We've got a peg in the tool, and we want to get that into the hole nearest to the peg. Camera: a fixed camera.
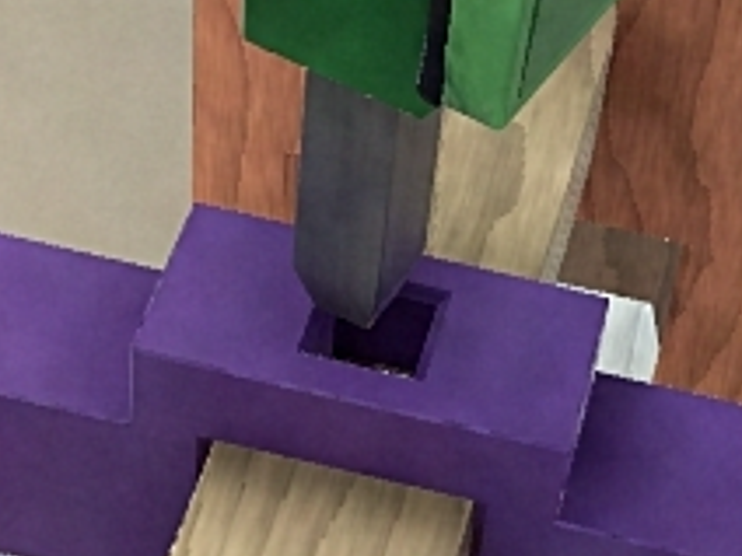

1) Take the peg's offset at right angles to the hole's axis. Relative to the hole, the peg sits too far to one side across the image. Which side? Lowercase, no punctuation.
left

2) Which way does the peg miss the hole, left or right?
left
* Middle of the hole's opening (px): (375, 321)

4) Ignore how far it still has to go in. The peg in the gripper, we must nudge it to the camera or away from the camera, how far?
To the camera, 1 mm.

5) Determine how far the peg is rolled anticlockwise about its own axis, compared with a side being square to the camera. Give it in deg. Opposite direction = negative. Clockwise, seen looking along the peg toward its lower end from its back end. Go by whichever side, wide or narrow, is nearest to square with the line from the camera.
-26.0
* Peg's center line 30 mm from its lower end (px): (383, 11)
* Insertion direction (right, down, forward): [-0.12, 0.64, 0.76]

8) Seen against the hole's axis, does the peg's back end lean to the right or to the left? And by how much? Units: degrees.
Right, 0.4 degrees

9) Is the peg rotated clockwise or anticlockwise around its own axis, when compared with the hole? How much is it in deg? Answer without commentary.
Clockwise, 15.7 degrees

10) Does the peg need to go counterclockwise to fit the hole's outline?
Yes
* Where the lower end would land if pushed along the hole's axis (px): (354, 309)
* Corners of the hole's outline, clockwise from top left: (334, 269), (444, 294), (418, 374), (305, 348)
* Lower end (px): (354, 300)
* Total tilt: 0.4 degrees
